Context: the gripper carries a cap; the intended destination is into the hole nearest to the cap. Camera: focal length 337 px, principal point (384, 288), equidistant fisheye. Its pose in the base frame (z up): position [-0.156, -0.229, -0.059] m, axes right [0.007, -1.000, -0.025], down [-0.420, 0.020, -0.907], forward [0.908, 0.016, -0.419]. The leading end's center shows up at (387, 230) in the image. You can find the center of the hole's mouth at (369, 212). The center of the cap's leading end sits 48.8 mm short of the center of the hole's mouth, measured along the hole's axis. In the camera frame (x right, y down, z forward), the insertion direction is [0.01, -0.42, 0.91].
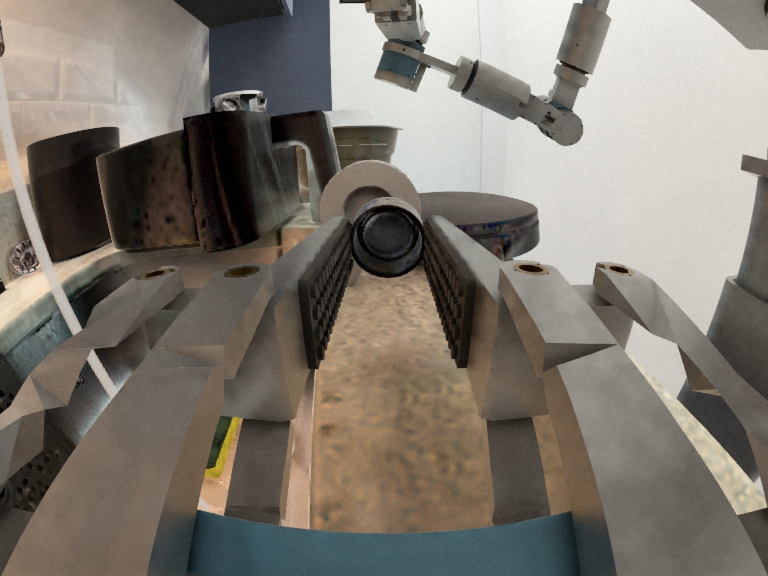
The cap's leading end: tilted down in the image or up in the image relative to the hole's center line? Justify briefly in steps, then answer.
Leading end at (387, 230)
10 mm back along its center line: (387, 239)
If it were straight, that would be at (387, 237)
The difference has a component of 1.6 px down in the image
At about 2.49 px/mm, that's 1.6 / 2.49 = 0.6 mm
Its rear end leans asin(0.6 / 10) = 3° that way, so its leading end points up in the image
Final answer: Up
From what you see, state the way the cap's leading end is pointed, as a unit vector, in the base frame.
[1.00, -0.01, 0.06]
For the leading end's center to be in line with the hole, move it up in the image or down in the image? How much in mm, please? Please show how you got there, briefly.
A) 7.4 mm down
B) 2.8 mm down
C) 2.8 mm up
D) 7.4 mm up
Leading end at (387, 230), hole at (369, 212)
Gap along the axis ≈ 48.8 mm
Pushed straight in, it lands at (387, 207)
Its miss has a component of 4.9 px up in the image
Scale that way ≈ 1.76 px/mm
Offset = 4.9 / 1.76 = 2.8 mm
Final answer: B
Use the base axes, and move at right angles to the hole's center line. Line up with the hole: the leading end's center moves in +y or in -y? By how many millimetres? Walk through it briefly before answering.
Move right ≈ -9.8 mm, along [0.00, -1.00, -0.02]
Move down in the image ≈ 2.8 mm, along [0.00, 0.02, -1.00]
y: -9.8 × -1.0 + 2.8 × 0.02 = 9.9 mm
Final answer: +y, 9.9 mm
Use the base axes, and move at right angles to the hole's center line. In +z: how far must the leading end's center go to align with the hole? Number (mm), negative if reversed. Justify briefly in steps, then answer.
Move right ≈ -9.8 mm, along [0.00, -1.00, -0.02]
Move down in the image ≈ 2.8 mm, along [0.00, 0.02, -1.00]
z: -9.8 × -0.02 + 2.8 × -1.0 = -2.6 mm
Final answer: -2.6
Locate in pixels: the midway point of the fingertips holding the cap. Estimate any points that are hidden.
(387, 243)
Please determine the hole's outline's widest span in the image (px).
56 px
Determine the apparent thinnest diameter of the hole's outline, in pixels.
53 px
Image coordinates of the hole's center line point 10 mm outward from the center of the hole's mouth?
(368, 216)
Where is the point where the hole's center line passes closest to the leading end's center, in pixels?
(364, 237)
